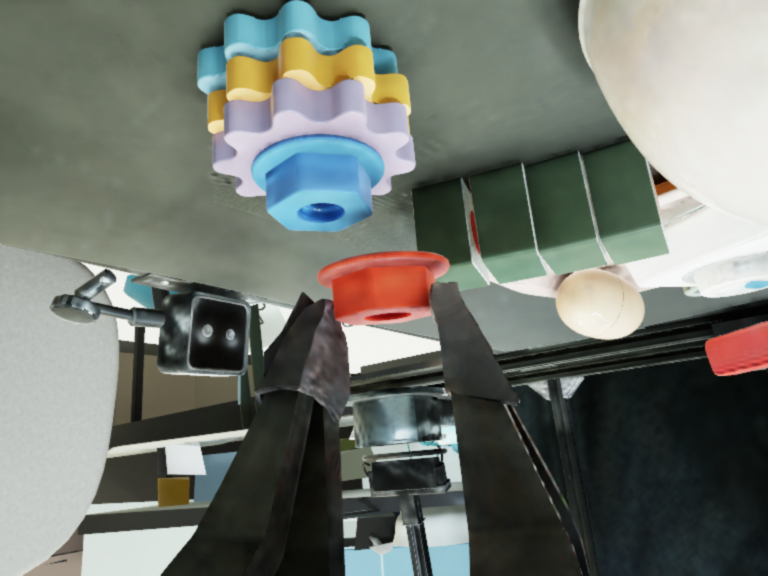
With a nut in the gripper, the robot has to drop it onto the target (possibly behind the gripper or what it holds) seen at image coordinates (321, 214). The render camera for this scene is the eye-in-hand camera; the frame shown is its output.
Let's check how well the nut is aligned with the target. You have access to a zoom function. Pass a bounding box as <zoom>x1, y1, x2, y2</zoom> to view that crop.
<zoom>180, 70, 520, 410</zoom>
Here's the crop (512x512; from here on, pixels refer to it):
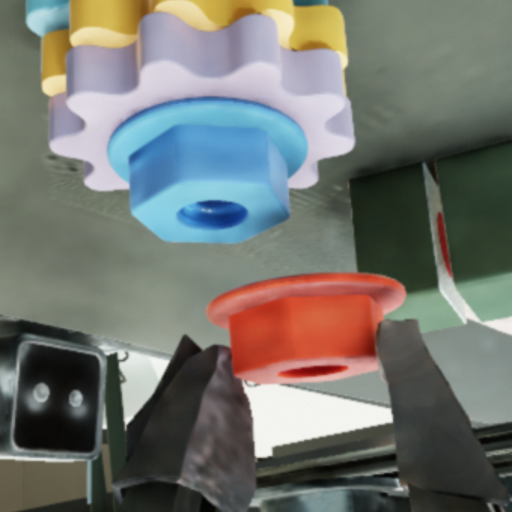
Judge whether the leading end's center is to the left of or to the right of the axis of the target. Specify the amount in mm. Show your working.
Leading end at (305, 298), target at (212, 217)
Gap along the axis ≈ 13.5 mm
Pushed straight on, it lands at (299, 226)
Its miss has a component of 85.6 px to the right
Scale that way ≈ 5.75 px/mm
Offset = 85.6 / 5.75 = 14.9 mm
Answer: 14.9 mm right
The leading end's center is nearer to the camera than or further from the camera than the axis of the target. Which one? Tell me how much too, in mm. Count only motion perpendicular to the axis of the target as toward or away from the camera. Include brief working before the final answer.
Leading end at (305, 298), target at (212, 217)
Gap along the axis ≈ 13.5 mm
Pushed straight on, it lands at (299, 226)
Its miss has a component of 15.3 px further from the camera
Scale that way ≈ 2.36 px/mm
Offset = 15.3 / 2.36 = 6.5 mm
Answer: 6.5 mm further
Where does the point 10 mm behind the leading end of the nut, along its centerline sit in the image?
(311, 354)
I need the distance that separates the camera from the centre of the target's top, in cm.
14.6 cm
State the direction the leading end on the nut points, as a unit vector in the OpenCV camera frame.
[-0.10, -0.97, 0.20]
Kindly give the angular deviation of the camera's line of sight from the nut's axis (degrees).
76
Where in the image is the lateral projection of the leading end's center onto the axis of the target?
(216, 291)
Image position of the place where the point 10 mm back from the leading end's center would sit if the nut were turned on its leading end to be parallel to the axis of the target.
(310, 353)
